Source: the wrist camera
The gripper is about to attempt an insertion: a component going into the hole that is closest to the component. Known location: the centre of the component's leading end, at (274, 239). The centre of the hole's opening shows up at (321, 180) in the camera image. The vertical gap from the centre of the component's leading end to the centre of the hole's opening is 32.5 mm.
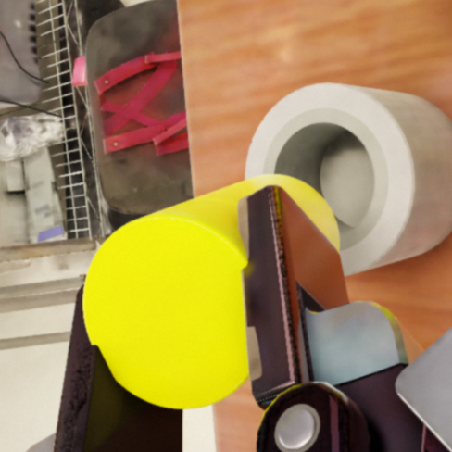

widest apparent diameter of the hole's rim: 116 px
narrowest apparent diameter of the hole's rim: 100 px
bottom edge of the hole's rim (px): (329, 238)
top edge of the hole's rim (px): (314, 123)
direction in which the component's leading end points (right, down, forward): [0.33, -0.12, 0.94]
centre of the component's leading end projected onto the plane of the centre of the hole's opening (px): (345, 226)
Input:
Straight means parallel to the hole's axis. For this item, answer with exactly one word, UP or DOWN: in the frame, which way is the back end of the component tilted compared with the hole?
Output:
DOWN
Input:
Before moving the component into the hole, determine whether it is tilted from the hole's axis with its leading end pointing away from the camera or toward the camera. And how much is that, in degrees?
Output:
away, 18°
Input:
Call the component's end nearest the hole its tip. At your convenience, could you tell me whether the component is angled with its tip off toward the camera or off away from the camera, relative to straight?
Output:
Away
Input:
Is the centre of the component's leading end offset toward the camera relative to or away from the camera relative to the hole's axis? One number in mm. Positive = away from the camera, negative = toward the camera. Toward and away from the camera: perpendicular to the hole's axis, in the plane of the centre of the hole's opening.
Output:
-5
